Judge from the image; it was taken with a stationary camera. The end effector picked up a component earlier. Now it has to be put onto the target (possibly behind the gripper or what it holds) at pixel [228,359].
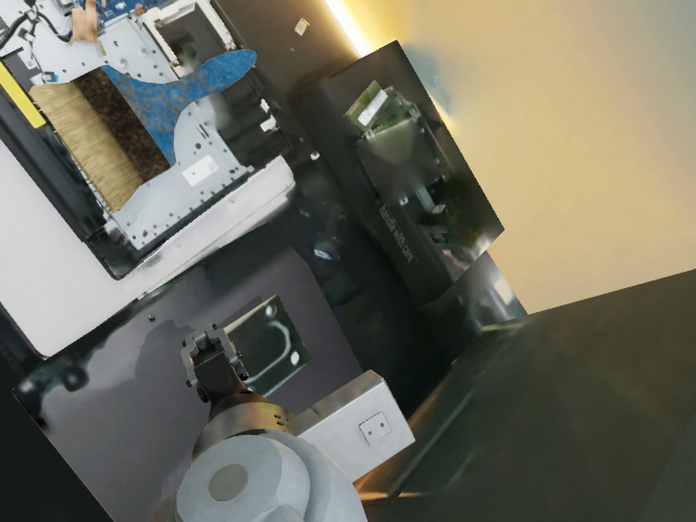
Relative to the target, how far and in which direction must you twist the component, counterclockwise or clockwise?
Twist it 4° clockwise.
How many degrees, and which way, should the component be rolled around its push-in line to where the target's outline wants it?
4° clockwise.
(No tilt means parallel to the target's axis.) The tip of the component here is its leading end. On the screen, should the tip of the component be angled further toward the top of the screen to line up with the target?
No
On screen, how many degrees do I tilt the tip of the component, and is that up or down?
11°, down
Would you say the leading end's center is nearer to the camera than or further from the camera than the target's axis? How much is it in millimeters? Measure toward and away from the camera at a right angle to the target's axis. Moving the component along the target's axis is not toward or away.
12.4 mm further
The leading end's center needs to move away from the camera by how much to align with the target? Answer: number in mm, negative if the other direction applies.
-12.4
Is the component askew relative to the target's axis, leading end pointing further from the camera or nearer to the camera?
Further
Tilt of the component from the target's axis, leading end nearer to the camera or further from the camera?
Further
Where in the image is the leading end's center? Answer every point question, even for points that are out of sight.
[251, 358]
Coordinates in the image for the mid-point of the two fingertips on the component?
[228, 370]
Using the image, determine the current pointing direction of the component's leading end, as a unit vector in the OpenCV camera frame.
[-0.50, 0.04, 0.87]
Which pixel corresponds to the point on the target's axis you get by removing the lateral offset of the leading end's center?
[237, 355]
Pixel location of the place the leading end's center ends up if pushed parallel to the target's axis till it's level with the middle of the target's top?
[242, 361]
